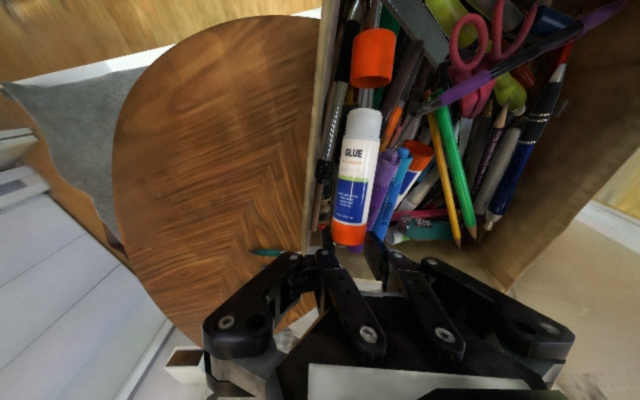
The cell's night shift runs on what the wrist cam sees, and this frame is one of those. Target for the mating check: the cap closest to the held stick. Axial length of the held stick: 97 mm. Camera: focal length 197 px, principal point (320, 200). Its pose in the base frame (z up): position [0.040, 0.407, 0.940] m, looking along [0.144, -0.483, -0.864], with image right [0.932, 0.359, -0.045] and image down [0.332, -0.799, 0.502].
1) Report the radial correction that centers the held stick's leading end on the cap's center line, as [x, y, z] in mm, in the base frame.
[2.1, 0.1, -2.1]
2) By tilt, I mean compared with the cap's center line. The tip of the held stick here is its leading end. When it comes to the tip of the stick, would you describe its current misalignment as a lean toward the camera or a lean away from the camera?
Away
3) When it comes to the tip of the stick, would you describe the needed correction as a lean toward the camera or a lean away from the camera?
Toward
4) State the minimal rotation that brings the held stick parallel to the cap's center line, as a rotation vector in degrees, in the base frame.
[2, 2, 3]
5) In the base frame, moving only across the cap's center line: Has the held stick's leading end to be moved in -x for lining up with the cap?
No
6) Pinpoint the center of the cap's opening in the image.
(370, 82)
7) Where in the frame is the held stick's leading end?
(365, 111)
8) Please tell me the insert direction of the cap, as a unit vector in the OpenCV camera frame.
[0.03, -0.97, -0.24]
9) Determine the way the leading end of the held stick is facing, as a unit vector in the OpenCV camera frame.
[0.09, -0.98, -0.20]
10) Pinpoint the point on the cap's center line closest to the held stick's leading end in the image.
(367, 112)
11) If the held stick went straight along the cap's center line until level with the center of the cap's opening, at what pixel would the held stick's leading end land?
(367, 81)
